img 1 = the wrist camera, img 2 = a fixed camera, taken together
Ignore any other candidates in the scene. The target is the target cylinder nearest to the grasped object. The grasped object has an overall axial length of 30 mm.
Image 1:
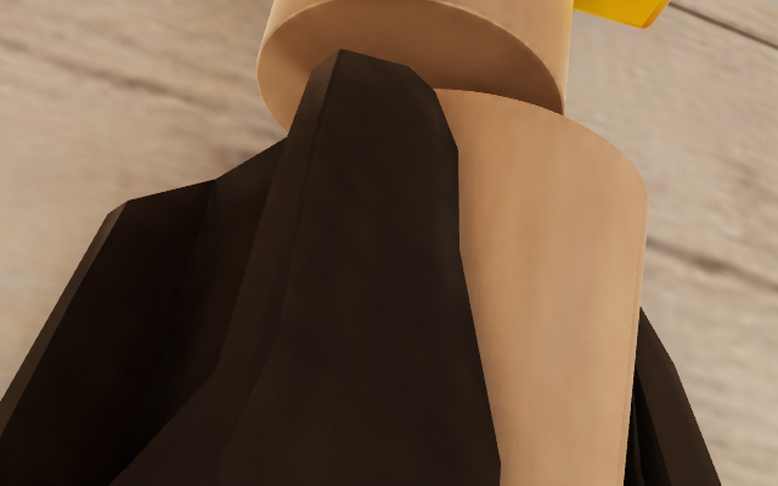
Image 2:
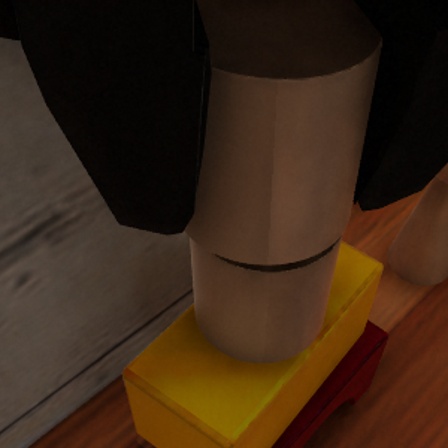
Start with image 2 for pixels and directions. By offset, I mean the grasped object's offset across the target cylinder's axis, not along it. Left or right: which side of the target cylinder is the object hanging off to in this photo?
left
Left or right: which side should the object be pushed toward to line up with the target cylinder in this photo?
right
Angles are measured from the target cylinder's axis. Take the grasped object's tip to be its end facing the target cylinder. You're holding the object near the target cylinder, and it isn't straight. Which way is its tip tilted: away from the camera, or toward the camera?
toward
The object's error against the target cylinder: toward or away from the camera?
Toward
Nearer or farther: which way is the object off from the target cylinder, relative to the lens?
Nearer
